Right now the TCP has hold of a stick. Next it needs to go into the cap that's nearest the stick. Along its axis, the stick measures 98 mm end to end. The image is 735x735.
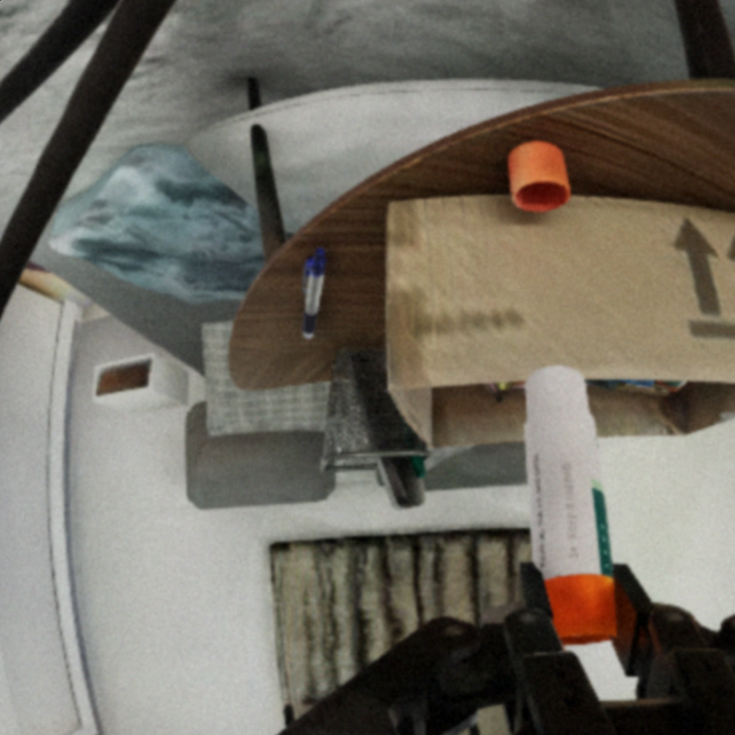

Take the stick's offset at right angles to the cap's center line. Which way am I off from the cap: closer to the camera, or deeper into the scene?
Closer to the camera.

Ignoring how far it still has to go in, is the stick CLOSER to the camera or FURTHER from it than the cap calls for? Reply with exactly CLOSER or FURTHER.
CLOSER

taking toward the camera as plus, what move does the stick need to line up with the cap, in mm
-4.2 mm

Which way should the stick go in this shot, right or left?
It should go right.

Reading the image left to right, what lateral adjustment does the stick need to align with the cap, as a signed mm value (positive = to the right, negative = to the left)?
+3.7 mm

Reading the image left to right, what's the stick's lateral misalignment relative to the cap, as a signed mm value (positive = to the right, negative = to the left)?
-3.7 mm

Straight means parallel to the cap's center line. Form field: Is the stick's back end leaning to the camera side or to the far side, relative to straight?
The back end leans 22° to the camera side.

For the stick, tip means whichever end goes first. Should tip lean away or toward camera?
toward
